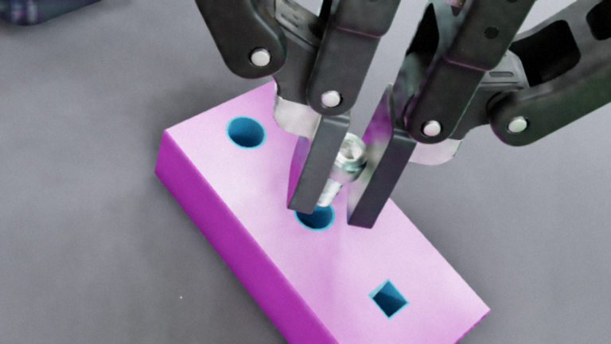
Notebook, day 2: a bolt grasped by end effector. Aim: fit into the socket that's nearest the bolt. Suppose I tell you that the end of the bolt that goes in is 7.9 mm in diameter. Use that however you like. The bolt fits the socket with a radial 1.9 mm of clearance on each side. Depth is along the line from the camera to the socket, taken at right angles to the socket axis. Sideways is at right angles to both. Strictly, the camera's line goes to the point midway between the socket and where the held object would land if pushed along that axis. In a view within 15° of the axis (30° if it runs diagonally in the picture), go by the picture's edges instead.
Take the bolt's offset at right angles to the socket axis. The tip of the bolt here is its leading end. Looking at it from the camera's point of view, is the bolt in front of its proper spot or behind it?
behind
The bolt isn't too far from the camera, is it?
Yes, it is.
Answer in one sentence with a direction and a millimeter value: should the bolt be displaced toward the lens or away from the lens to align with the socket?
It should be displaced 2.6 mm toward the lens.
